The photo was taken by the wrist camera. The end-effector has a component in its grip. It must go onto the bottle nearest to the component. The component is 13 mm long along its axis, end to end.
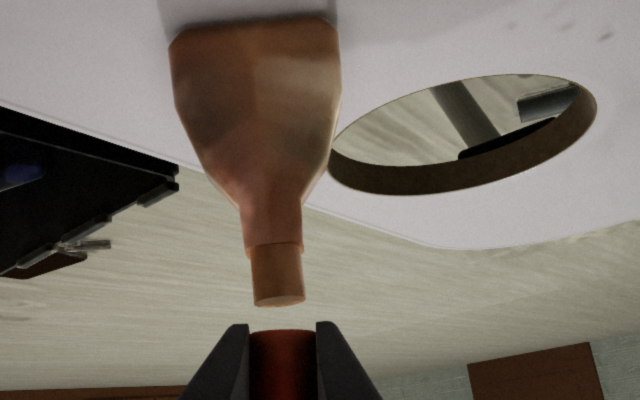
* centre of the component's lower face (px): [282, 332]
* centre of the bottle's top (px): [280, 301]
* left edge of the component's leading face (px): [246, 333]
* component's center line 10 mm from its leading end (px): [283, 392]
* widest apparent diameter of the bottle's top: 52 px
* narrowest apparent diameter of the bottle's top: 11 px
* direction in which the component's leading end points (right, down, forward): [-0.03, -0.95, 0.30]
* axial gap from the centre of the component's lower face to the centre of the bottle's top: 5 mm
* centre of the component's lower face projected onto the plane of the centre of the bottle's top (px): [279, 301]
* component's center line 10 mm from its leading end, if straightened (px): [288, 391]
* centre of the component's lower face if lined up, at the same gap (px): [283, 332]
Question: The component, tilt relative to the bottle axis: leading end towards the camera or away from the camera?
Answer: towards
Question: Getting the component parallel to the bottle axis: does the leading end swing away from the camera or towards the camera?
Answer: away
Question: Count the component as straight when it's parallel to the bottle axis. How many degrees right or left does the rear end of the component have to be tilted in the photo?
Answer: 5° right.
